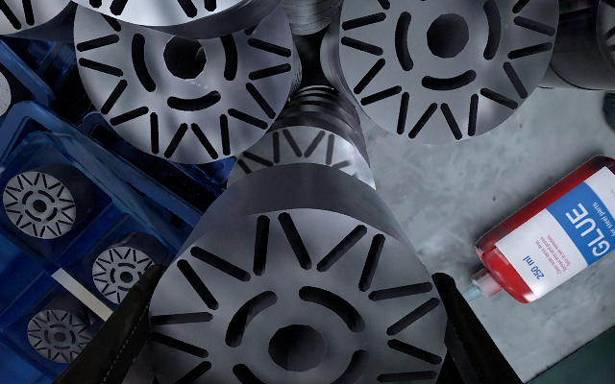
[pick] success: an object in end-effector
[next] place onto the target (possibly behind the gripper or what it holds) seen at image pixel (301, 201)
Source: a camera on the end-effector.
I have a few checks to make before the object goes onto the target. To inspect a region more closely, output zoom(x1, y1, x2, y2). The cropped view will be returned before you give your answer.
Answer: zoom(120, 0, 470, 350)
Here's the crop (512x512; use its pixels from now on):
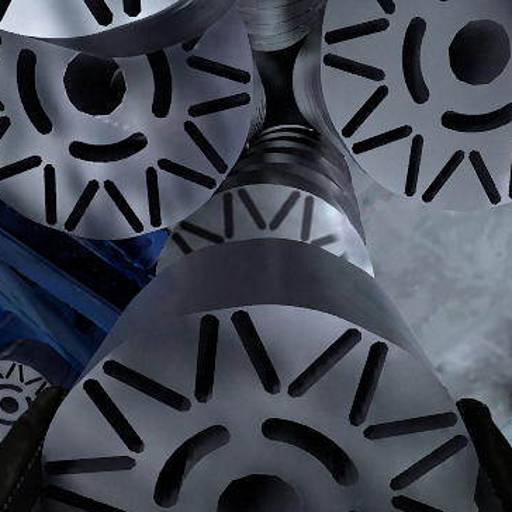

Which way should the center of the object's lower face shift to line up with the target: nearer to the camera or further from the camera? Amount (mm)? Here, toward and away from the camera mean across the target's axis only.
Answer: Nearer, 3.4 mm
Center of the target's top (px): (264, 294)
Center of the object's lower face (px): (263, 389)
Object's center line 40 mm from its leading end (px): (259, 506)
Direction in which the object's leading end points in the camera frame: [0.00, -0.32, 0.95]
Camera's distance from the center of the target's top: 19.1 cm
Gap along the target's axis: 60.3 mm
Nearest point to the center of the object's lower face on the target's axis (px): (261, 376)
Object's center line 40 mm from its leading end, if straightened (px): (260, 502)
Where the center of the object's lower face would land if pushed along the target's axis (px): (265, 303)
